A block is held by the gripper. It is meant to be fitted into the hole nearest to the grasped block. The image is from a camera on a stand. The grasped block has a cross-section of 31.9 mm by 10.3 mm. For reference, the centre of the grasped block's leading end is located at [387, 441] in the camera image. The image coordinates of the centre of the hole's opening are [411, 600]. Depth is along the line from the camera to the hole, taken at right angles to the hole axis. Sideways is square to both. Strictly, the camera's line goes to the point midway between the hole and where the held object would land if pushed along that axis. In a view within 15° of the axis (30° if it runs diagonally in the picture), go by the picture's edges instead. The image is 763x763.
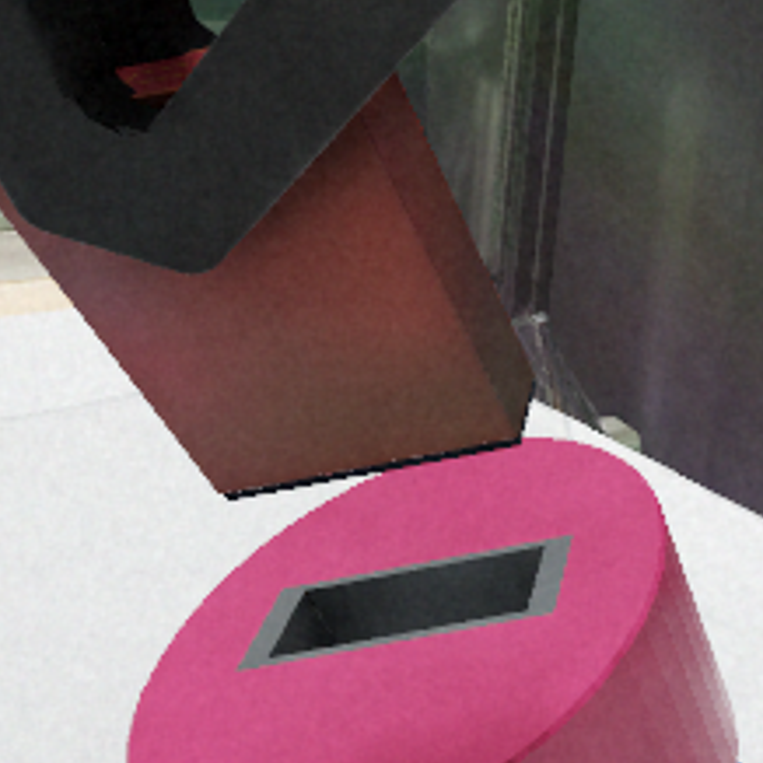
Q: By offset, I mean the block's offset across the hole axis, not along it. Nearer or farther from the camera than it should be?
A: nearer
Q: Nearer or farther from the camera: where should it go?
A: farther
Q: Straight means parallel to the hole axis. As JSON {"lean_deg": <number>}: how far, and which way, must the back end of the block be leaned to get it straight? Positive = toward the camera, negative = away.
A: {"lean_deg": -5}
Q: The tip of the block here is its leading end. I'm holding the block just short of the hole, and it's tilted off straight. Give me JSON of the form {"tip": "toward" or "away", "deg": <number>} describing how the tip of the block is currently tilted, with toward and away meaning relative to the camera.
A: {"tip": "away", "deg": 5}
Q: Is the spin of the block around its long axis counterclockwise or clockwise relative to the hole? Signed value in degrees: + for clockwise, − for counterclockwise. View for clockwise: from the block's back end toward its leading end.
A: 0
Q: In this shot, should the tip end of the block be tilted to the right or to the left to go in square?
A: It should be tilted to the left.
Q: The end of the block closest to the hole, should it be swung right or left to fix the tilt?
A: It should be swung left.
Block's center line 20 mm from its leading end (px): [298, 293]
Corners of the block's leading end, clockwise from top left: [262, 436], [539, 383], [523, 447], [224, 504]
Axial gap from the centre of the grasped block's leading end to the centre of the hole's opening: 27.8 mm
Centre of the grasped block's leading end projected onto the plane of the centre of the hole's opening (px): [479, 620]
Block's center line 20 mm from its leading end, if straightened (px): [305, 282]
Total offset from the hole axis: 11.9 mm
